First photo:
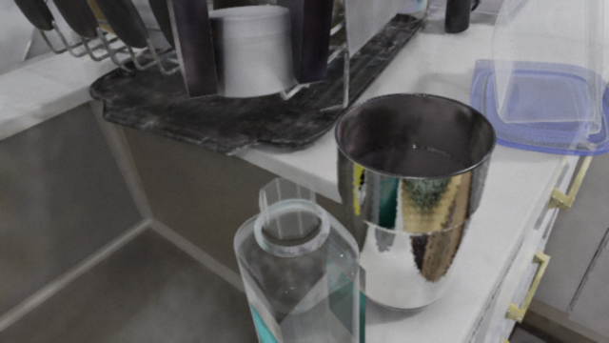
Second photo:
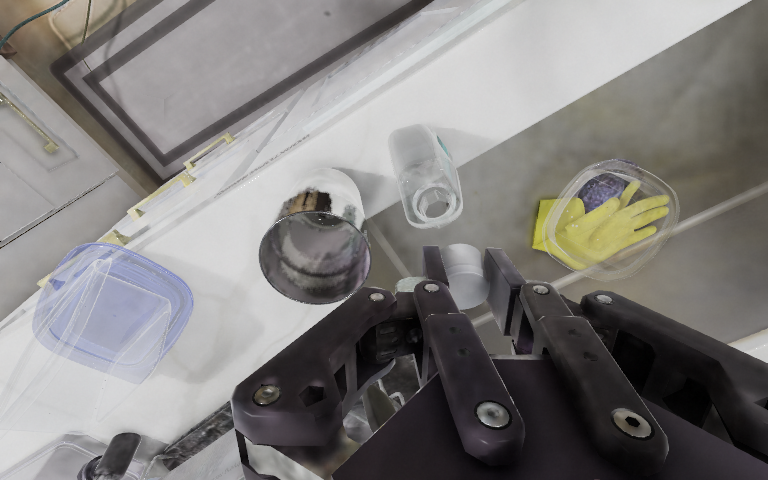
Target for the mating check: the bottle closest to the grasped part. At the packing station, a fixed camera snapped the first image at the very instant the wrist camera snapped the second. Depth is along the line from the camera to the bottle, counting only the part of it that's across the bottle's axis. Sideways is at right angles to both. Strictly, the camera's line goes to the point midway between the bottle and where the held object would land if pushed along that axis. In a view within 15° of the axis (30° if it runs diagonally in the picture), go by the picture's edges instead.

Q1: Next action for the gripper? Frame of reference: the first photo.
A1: Tilt the grasped part's tail end 3° left and 10° closer to the camera, pivoting on its leading end. Shift the grasped part 0.5 cm right and 0.8 cm closer to the camera. Then guide it straight on.
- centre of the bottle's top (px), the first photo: [287, 193]
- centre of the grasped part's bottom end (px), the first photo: [253, 85]
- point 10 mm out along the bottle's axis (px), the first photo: [283, 167]
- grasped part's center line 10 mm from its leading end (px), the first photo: [248, 47]
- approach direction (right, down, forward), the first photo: [0.08, 0.79, 0.61]
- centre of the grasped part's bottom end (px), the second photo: [457, 262]
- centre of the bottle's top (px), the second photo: [438, 213]
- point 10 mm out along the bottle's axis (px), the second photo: [442, 222]
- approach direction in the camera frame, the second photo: [-0.06, -0.50, 0.86]
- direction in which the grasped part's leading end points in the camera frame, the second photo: [0.02, -0.63, 0.77]
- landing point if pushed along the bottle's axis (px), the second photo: [443, 228]
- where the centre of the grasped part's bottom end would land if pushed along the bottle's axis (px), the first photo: [269, 179]
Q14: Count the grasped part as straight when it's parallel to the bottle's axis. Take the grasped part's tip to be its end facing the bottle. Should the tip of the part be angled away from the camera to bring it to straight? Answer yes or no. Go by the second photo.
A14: yes
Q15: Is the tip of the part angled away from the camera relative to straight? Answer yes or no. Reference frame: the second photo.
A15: no
